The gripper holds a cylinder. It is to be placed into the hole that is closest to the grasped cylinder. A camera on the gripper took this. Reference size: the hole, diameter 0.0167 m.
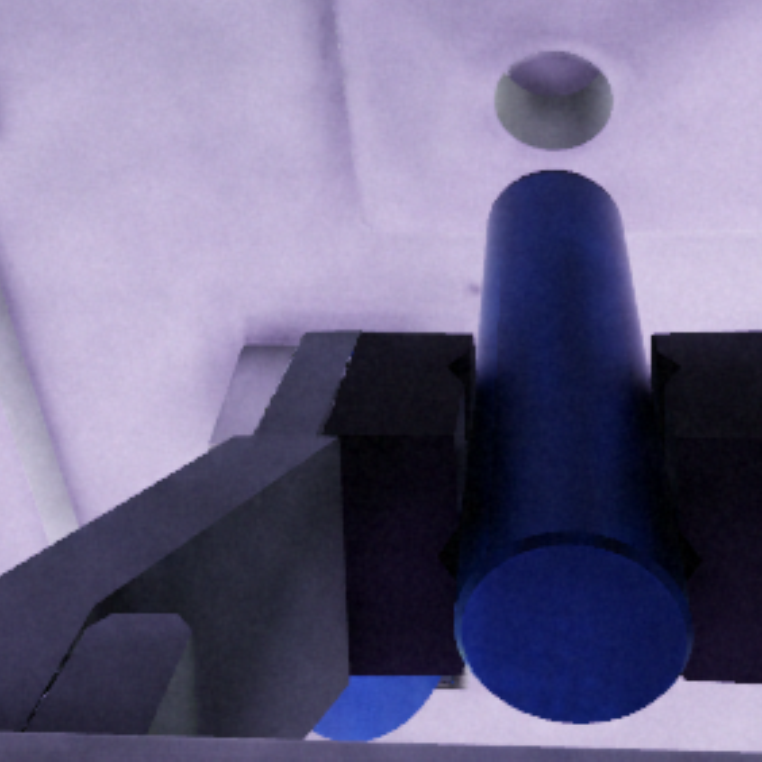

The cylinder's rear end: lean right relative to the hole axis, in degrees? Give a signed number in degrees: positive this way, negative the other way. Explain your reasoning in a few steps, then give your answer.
Leading end at (555, 229)
30 mm back along its center line: (562, 421)
If it were straight, that would be at (559, 471)
The difference has a component of 4.0 px right
At about 11.49 px/mm, that's 4.0 / 11.49 = 0.3 mm
Its rear end leans asin(0.3 / 30) = 1° that way, so its leading end points left
=> +1
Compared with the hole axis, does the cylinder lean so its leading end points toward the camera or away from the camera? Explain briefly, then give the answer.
Leading end at (555, 229)
30 mm back along its center line: (562, 421)
If it were straight, that would be at (559, 471)
The difference has a component of 44.7 px toward the camera
At about 7.98 px/mm, that's 44.7 / 7.98 = 5.6 mm
Its rear end leans asin(5.6 / 30) = 11° that way, so its leading end points away from the camera
=> away
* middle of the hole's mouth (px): (553, 102)
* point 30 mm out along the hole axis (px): (556, 257)
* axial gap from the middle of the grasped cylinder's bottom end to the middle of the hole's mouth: 26.0 mm
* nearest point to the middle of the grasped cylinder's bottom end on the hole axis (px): (556, 232)
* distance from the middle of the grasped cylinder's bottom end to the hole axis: 0.4 mm
